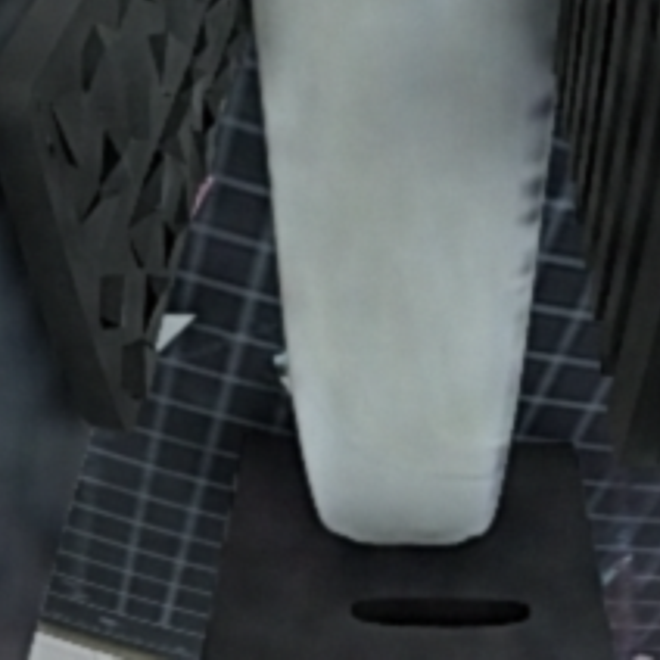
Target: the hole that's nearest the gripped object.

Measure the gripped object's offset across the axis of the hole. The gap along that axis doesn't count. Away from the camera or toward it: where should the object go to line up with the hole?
Toward it

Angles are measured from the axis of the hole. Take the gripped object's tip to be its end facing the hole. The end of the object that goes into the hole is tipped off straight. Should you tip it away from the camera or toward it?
toward

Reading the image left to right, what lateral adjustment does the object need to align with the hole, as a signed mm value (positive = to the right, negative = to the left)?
+5.6 mm
